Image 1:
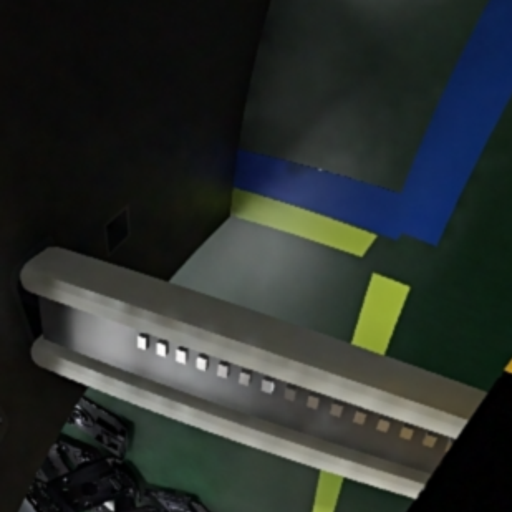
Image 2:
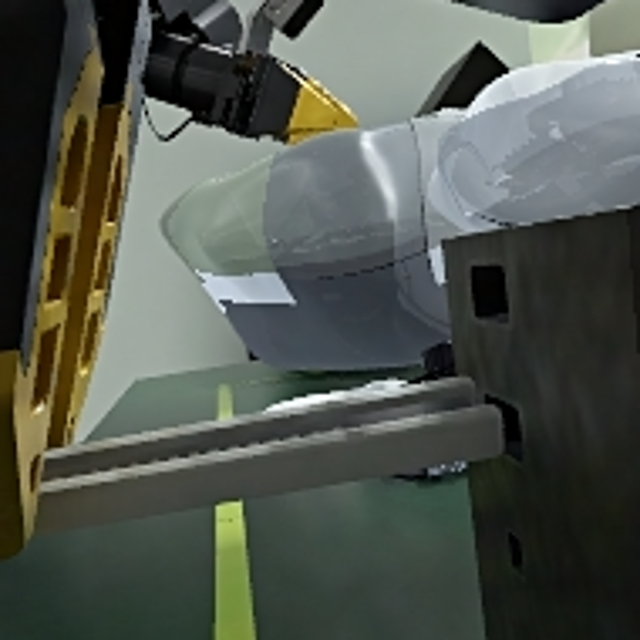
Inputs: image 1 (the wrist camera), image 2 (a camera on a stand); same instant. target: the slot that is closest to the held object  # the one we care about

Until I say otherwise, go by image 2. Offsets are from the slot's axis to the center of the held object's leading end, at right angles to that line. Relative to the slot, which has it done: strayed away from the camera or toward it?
toward
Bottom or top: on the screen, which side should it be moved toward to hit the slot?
bottom
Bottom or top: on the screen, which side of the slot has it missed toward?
top
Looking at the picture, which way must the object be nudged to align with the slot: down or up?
Down
